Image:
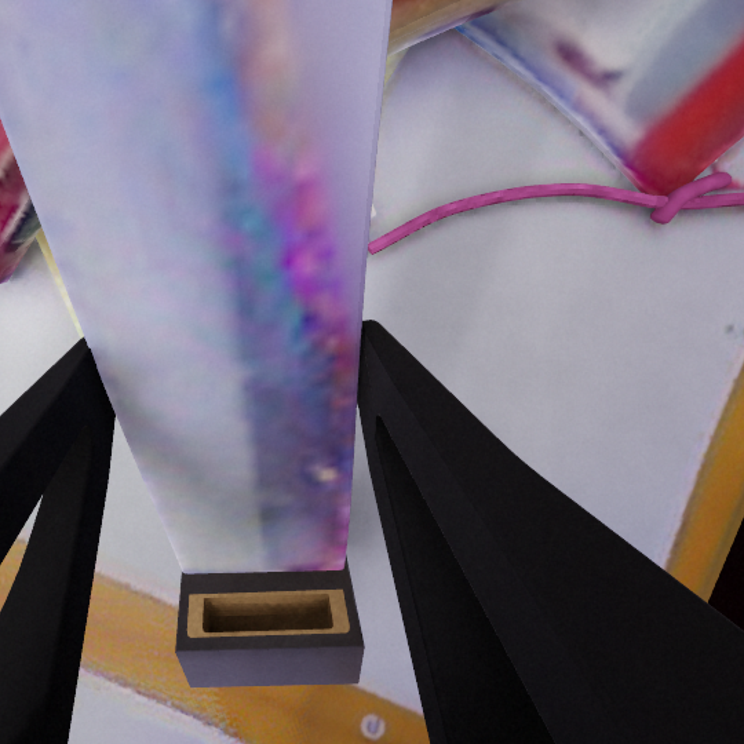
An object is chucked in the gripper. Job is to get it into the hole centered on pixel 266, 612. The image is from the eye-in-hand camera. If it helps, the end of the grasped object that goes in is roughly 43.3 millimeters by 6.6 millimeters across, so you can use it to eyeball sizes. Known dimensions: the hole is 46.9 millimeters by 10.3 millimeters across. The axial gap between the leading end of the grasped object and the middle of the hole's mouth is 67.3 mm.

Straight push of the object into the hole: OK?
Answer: No. Move the object 11.1 mm away from the camera. Then guide it straight in.
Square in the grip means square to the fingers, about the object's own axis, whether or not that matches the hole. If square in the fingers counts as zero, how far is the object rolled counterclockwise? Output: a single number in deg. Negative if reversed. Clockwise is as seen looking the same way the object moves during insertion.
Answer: 0
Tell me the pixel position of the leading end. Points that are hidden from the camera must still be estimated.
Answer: (262, 559)
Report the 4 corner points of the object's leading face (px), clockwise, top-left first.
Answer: (184, 547), (340, 543), (345, 572), (181, 575)
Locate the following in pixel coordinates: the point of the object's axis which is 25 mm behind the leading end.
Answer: (257, 509)
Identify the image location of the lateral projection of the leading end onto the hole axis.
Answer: (254, 515)
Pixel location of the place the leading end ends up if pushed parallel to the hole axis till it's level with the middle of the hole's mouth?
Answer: (273, 652)
